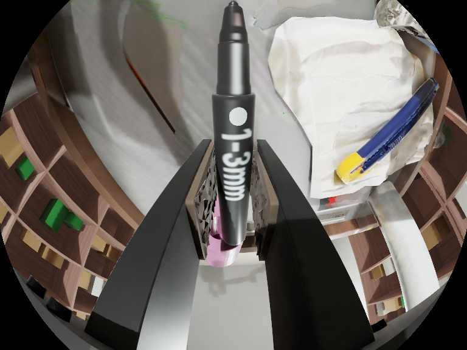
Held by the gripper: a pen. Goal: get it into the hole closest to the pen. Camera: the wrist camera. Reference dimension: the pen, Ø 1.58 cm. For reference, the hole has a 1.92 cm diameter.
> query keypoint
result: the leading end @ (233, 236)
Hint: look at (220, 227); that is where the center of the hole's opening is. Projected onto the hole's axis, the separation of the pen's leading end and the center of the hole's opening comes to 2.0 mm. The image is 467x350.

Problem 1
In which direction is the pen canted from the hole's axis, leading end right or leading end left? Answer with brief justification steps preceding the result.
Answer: Leading end at (233, 236)
50 mm back along its center line: (233, 177)
If it were straight, that would be at (245, 186)
The difference has a component of 12.3 px left
At about 2.22 px/mm, that's 12.3 / 2.22 = 5.5 mm
Its back end leans asin(5.5 / 50) = 6° that way, so its leading end points right
Answer: Right
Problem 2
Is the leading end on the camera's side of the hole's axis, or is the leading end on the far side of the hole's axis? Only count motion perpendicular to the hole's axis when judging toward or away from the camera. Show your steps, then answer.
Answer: Leading end at (233, 236), hole at (220, 227)
Gap along the axis ≈ 2.0 mm
Pushed straight in, it lands at (233, 237)
Its miss has a component of 8.5 px towards the camera
Scale that way ≈ 1.25 px/mm
Offset = 8.5 / 1.25 = 6.8 mm
Answer: Camera's side
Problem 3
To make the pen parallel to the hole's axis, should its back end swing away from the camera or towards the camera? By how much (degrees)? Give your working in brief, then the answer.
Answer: If it were straight, the pen would be seen about 26° from end-on
It's seen about 32° from end-on
Its back end leans 32 - 26 = 6° away from the camera, so its leading end points towards the camera
Answer: 6° towards
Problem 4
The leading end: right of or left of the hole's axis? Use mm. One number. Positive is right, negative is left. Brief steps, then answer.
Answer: Leading end at (233, 236), hole at (220, 227)
Gap along the axis ≈ 2.0 mm
Pushed straight in, it lands at (233, 237)
Its miss has a component of 14.2 px right
Scale that way ≈ 1.44 px/mm
Offset = 14.2 / 1.44 = 9.9 mm
Answer: 9.9
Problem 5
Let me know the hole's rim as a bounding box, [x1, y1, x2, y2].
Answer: [207, 216, 234, 239]
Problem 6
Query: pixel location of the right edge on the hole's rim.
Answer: (234, 229)
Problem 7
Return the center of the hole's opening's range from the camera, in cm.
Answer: 11.9 cm
